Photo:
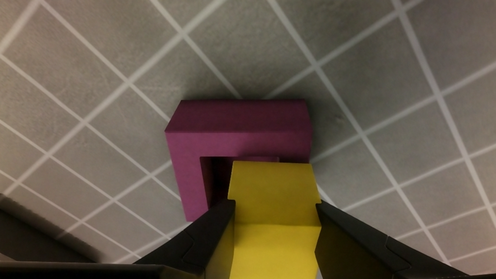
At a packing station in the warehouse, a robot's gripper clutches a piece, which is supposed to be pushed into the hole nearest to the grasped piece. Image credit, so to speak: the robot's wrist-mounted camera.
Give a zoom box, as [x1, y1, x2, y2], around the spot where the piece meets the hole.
[160, 19, 420, 279]
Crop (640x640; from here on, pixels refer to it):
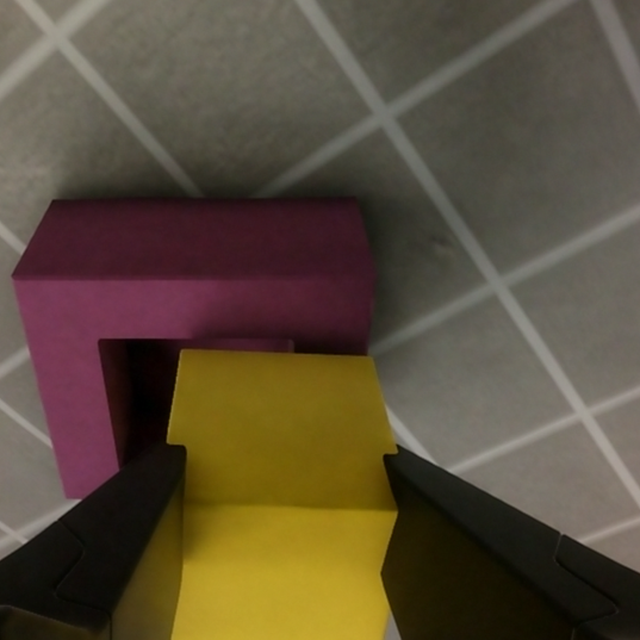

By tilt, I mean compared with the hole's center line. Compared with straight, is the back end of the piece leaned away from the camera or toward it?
Toward the camera

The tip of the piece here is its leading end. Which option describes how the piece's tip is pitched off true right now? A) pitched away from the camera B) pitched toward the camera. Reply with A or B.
A

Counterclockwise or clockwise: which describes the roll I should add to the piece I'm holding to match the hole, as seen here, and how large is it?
Counterclockwise, 2.9°.

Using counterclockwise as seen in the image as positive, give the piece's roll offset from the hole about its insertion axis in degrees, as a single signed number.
-2.9

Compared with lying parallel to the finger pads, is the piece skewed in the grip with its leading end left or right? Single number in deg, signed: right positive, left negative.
2.2

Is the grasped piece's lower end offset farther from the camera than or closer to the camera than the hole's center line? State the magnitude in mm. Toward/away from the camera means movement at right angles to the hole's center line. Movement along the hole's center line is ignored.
closer, 1 mm

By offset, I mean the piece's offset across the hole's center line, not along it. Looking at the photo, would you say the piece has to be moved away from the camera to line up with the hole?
Yes

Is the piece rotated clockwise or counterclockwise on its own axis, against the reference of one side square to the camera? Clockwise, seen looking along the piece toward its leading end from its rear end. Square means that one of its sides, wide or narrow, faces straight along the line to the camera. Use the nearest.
clockwise

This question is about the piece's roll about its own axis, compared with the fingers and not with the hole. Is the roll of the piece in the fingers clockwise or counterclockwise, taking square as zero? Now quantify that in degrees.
counterclockwise, 0.9 degrees
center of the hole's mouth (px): (200, 412)
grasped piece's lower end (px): (272, 425)
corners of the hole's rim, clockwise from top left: (96, 338), (297, 339), (291, 477), (119, 474)
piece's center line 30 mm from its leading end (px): (277, 558)
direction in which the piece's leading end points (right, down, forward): [0.04, -0.51, 0.86]
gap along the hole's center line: 4 mm
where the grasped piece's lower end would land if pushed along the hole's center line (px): (271, 411)
